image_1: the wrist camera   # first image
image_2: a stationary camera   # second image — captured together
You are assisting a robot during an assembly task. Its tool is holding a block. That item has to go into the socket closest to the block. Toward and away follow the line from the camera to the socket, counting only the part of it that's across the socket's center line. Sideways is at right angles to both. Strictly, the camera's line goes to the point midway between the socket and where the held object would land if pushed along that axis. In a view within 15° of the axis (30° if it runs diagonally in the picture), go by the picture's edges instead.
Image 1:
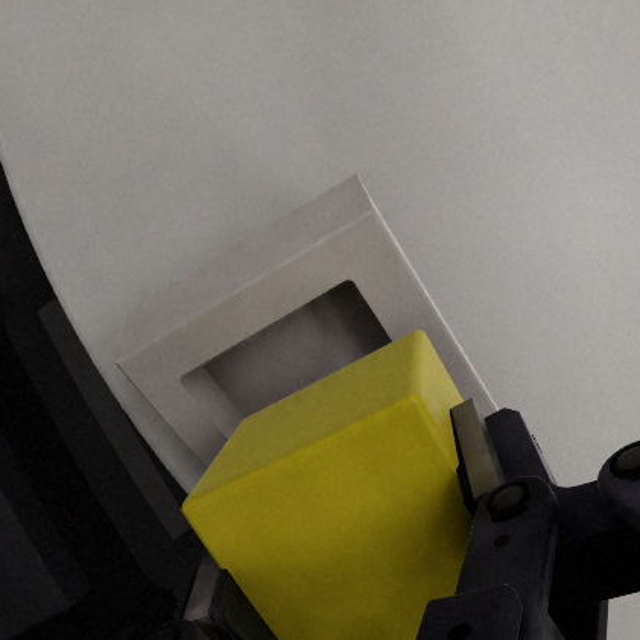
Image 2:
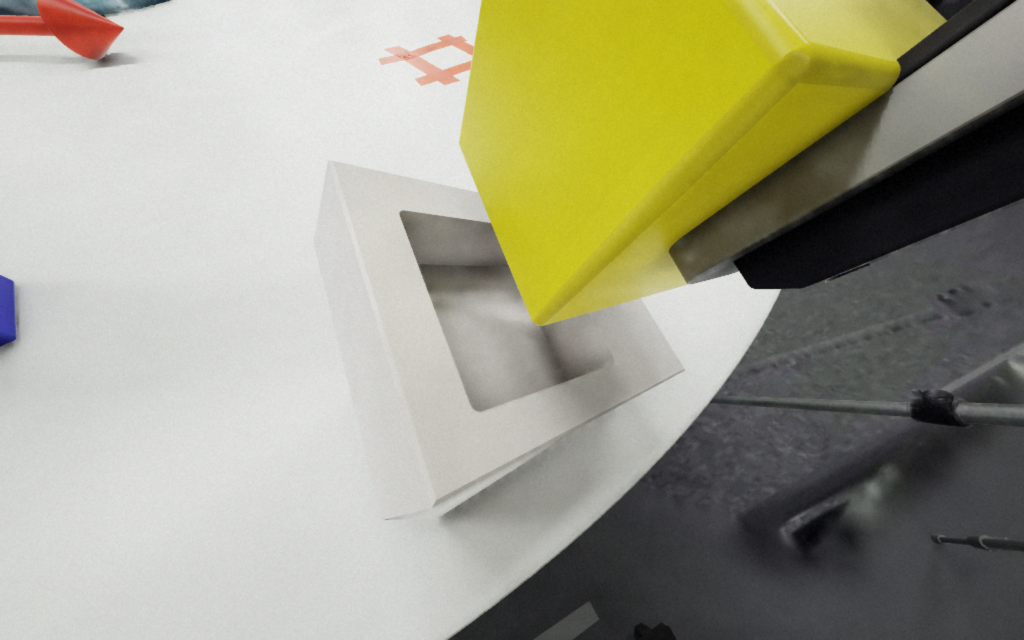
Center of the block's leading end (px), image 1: (380, 463)
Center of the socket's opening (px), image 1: (315, 402)
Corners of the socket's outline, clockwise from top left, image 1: (176, 378), (350, 277), (445, 420), (287, 506)
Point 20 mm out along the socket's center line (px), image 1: (324, 449)
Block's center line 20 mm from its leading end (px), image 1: (375, 498)
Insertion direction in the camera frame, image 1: [-0.23, -0.32, 0.92]
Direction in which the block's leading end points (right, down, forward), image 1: [0.00, -0.06, 1.00]
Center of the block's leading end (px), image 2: (583, 215)
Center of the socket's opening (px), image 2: (518, 294)
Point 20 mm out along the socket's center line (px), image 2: (569, 244)
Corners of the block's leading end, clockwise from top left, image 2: (456, 143), (616, 140), (700, 282), (532, 330)
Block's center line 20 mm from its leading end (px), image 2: (633, 146)
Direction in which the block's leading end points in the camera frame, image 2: [-0.28, 0.38, 0.88]
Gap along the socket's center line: 21.4 mm
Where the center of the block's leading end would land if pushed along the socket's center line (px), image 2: (532, 267)
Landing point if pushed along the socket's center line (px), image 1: (366, 413)
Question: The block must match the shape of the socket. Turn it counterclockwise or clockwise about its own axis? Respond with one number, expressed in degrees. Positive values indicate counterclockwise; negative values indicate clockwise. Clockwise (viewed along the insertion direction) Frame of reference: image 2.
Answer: 0.9
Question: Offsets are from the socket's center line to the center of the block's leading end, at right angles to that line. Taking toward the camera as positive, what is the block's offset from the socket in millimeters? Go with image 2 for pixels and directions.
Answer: -13.6 mm
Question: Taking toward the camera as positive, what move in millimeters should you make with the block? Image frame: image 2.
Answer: 13.6 mm
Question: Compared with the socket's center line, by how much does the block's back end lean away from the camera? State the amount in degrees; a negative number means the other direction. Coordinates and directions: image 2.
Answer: -19.5
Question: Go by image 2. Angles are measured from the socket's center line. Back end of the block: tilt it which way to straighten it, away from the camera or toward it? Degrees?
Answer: Away from the camera, 19.5°
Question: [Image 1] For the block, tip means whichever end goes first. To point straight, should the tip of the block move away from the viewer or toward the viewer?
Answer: toward
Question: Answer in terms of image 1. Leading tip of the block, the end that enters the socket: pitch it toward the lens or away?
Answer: Toward the lens
